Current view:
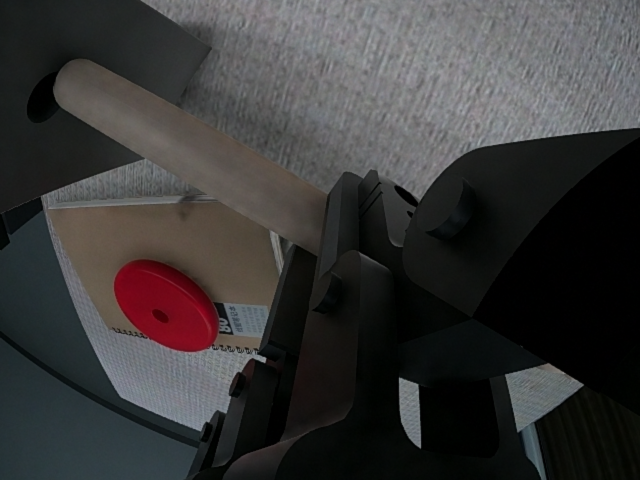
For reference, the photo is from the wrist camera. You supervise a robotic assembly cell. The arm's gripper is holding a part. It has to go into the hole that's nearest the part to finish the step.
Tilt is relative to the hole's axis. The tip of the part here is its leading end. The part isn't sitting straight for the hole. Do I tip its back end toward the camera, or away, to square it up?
Away
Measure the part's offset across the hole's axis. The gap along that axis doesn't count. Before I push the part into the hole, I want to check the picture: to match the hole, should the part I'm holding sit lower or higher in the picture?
lower
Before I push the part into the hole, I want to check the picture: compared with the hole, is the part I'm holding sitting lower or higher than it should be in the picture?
higher
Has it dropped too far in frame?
No
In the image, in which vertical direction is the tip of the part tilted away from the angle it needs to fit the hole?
Down
